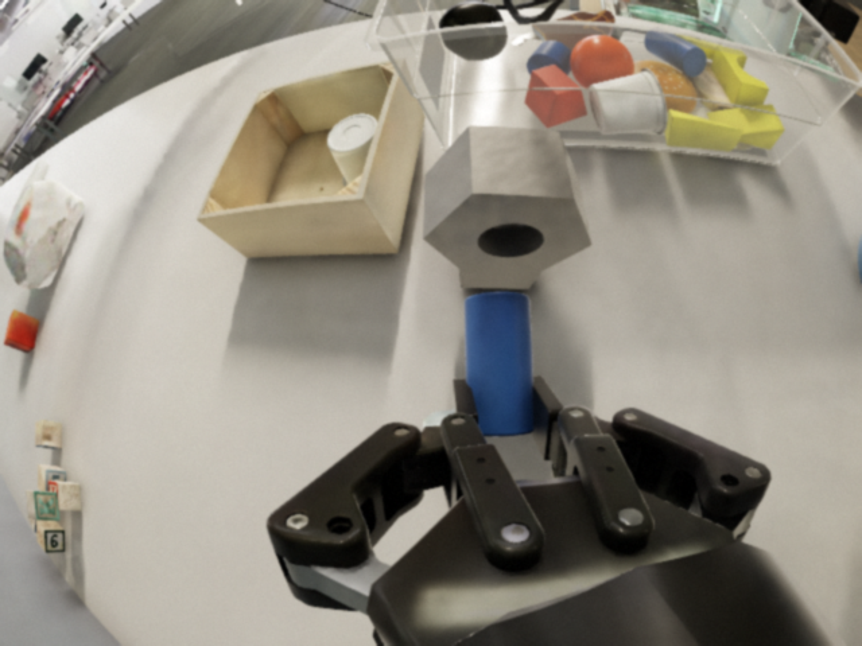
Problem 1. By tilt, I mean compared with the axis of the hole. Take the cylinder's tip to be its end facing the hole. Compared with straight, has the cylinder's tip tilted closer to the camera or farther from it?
Closer to the camera.

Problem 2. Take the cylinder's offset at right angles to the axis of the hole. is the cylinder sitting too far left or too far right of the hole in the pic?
too far left

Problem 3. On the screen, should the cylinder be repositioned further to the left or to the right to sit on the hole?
It should be repositioned further to the right.

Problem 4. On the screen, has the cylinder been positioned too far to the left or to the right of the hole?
It has been positioned too far to the left.
